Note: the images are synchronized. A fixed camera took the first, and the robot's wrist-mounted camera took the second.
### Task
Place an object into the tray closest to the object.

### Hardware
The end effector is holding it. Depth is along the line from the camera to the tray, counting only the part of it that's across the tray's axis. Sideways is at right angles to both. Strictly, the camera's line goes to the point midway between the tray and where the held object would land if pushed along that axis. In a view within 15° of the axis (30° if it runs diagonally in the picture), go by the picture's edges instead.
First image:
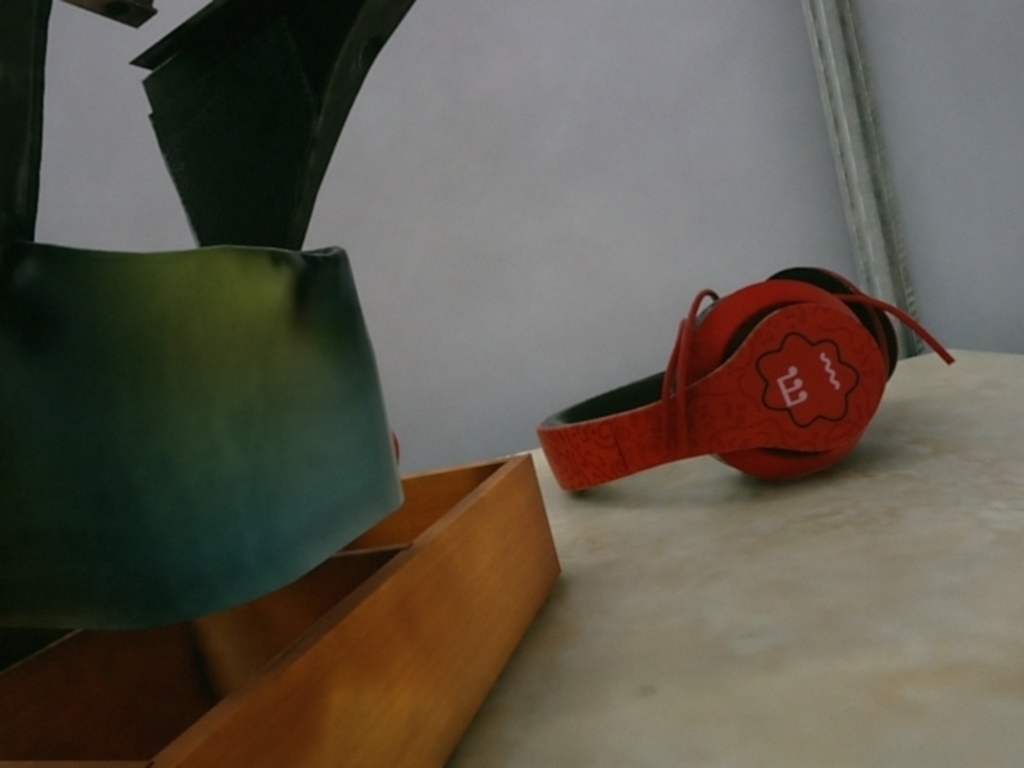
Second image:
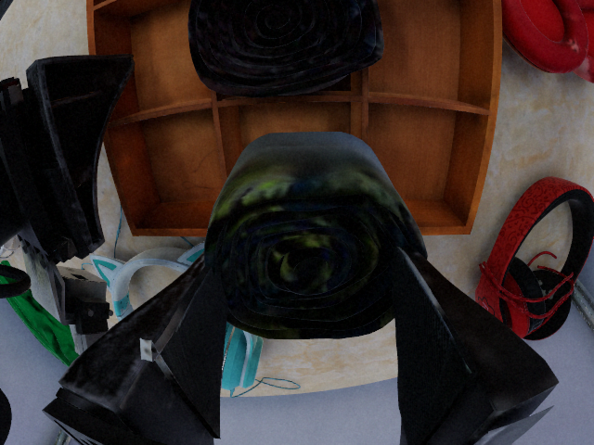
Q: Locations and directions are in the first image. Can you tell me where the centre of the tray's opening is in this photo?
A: (164, 640)
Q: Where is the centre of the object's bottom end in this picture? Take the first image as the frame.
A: (215, 546)
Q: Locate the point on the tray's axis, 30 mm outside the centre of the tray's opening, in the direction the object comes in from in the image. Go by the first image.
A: (125, 516)
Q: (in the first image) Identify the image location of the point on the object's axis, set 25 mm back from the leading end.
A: (192, 442)
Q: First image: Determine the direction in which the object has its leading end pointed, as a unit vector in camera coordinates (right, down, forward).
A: [0.17, 0.98, 0.11]
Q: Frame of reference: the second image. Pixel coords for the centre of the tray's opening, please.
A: (292, 170)
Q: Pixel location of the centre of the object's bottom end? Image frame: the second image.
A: (310, 200)
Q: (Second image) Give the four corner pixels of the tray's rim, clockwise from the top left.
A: (217, 107), (362, 100), (356, 228), (235, 229)
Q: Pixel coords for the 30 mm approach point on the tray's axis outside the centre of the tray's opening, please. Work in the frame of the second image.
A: (288, 191)
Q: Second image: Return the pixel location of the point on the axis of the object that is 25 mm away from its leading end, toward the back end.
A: (310, 227)
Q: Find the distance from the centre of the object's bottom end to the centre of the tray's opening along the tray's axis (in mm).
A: 17.1
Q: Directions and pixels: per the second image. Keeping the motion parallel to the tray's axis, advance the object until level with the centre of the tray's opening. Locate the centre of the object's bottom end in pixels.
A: (310, 188)
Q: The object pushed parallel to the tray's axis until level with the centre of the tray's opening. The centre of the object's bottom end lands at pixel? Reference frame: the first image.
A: (236, 614)
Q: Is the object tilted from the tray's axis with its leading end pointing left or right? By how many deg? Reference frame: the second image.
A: 1° left
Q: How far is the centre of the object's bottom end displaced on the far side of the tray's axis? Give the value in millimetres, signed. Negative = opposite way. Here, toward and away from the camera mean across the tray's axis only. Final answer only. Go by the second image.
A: 10.3
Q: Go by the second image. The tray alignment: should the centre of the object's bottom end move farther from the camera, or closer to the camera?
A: closer
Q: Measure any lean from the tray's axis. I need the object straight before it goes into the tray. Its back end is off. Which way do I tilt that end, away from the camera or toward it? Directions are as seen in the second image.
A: Toward the camera.
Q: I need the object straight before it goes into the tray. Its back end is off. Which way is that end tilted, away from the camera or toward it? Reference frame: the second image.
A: Away from the camera.
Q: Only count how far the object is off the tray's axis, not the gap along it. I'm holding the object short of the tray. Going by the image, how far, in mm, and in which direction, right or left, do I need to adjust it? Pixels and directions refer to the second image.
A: 11.8 mm, left
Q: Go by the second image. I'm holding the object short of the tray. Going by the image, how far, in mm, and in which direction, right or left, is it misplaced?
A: 11.8 mm, right
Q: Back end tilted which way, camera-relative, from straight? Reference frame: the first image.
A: Toward the camera.
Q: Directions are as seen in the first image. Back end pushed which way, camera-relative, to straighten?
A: Away from the camera.
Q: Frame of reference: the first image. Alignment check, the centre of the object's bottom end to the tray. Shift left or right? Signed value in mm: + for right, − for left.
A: -15.5
